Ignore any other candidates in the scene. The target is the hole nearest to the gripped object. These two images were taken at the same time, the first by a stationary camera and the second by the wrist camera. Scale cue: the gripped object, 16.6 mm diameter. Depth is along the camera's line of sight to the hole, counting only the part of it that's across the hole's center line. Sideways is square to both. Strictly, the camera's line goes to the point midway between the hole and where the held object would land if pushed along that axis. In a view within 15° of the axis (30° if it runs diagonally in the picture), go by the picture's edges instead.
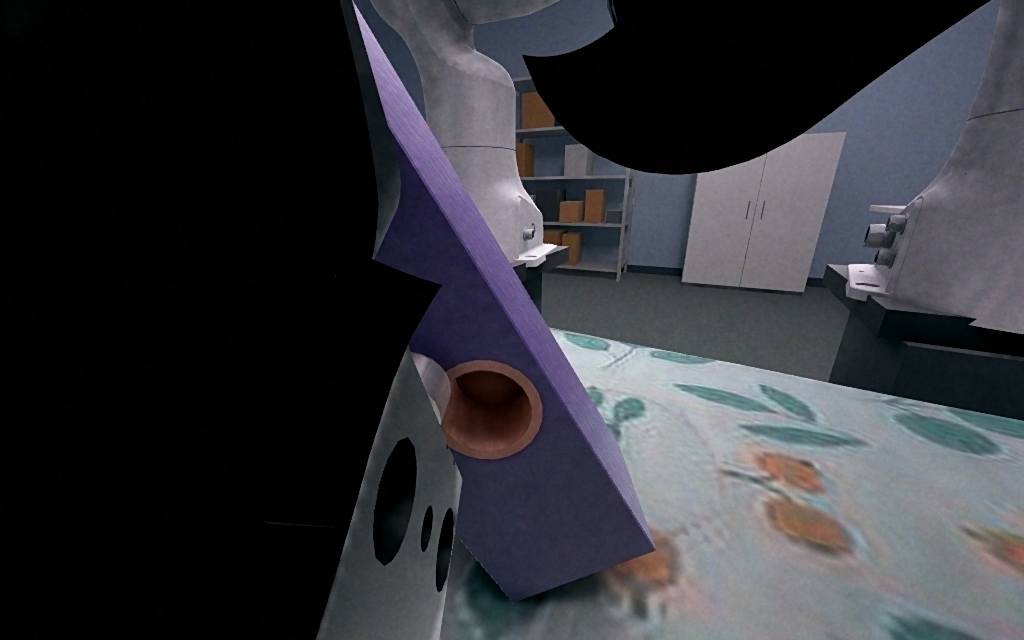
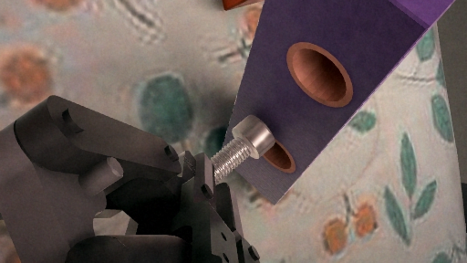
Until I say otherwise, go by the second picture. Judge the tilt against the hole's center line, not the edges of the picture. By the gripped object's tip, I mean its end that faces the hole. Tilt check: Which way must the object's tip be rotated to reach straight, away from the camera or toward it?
The tip must be rotated 6° away from the camera.
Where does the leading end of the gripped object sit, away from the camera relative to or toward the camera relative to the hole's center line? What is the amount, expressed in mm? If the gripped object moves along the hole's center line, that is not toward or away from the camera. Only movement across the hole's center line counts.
13.0 mm toward
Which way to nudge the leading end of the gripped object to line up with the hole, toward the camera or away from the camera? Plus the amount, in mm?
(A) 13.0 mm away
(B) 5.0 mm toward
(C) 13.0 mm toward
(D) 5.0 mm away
A
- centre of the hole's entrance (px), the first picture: [485, 412]
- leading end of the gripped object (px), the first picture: [413, 383]
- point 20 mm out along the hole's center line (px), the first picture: [471, 479]
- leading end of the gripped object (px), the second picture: [262, 129]
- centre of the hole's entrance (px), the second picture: [273, 152]
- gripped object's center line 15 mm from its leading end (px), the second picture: [236, 151]
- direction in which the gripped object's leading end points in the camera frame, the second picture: [0.74, -0.62, 0.27]
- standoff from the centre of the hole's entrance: 1.4 mm
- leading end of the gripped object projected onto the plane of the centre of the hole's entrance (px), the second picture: [264, 127]
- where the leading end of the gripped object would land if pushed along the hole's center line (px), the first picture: [415, 380]
